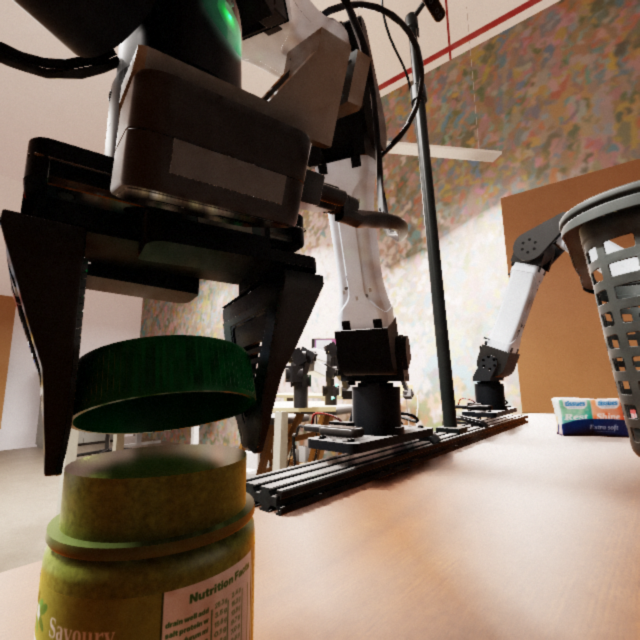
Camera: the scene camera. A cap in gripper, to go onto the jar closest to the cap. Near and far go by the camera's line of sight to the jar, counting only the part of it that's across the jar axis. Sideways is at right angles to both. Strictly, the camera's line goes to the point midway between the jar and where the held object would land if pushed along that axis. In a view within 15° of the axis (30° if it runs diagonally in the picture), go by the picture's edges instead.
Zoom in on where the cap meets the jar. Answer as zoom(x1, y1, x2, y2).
zoom(0, 280, 360, 640)
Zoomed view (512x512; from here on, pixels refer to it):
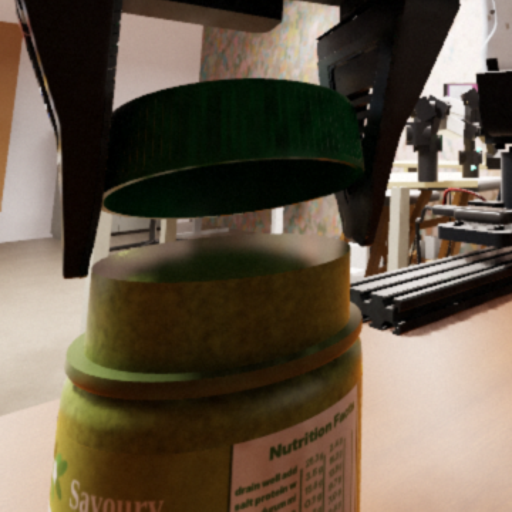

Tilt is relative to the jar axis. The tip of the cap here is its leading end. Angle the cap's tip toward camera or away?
away

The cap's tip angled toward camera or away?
toward

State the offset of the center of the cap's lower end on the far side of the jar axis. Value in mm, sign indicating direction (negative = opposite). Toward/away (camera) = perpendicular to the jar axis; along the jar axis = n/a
7.6

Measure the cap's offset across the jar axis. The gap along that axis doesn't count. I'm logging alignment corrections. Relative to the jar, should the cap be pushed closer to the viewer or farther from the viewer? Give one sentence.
It should be pushed closer to the viewer.

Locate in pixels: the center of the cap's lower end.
(241, 192)

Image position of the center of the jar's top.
(231, 252)

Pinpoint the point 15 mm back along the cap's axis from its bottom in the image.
(239, 139)

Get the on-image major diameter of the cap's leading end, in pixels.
272

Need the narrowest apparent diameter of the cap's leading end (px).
54

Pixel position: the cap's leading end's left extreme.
(96, 208)

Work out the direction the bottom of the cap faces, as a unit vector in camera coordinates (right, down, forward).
[0.19, 0.90, -0.38]

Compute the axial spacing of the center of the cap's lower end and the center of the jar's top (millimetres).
14.3

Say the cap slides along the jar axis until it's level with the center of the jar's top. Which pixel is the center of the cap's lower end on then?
(238, 246)

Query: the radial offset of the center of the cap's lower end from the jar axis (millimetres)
7.8
